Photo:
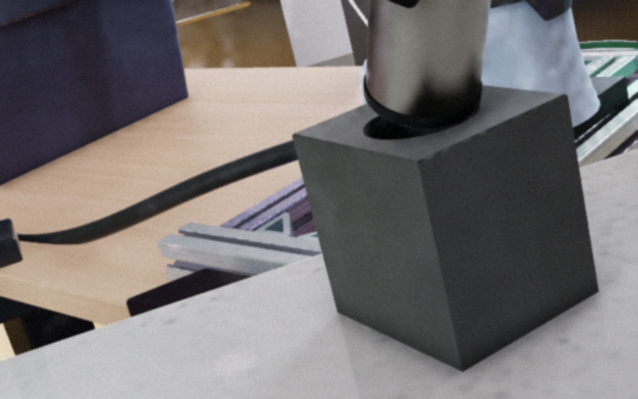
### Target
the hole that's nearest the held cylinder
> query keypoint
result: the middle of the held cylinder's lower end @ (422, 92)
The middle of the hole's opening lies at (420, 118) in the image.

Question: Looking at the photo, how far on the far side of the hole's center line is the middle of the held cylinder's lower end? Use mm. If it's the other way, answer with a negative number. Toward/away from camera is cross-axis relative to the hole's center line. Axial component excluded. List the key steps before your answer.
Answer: Leading end at (422, 92), hole at (420, 118)
Gap along the axis ≈ 7.5 mm
Pushed straight in, it lands at (427, 118)
Its miss has a component of 1.6 px toward the camera
Scale that way ≈ 1.0 px/mm
Offset = 1.6 / 1.0 = 1.6 mm
Final answer: -1.6

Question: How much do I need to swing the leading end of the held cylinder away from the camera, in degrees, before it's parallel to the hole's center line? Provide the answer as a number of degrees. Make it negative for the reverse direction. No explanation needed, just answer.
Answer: -22

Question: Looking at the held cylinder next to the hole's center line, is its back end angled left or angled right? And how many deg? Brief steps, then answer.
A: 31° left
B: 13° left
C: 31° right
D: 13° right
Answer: Leading end at (422, 92)
20 mm back along its center line: (426, 31)
If it were straight, that would be at (407, 22)
The difference has a component of 16.8 px right
At about 3.77 px/mm, that's 16.8 / 3.77 = 4.5 mm
Its back end leans asin(4.5 / 20) = 13° that way, so its leading end points left
Final answer: D

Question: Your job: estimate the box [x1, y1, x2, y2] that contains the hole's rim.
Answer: [362, 98, 480, 139]

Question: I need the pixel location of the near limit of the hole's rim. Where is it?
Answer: (424, 135)

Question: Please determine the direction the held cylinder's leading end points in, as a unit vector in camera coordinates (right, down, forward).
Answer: [0.01, 0.74, 0.67]

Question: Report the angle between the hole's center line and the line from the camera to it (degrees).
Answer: 74°

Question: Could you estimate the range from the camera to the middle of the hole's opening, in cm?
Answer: 28.8 cm
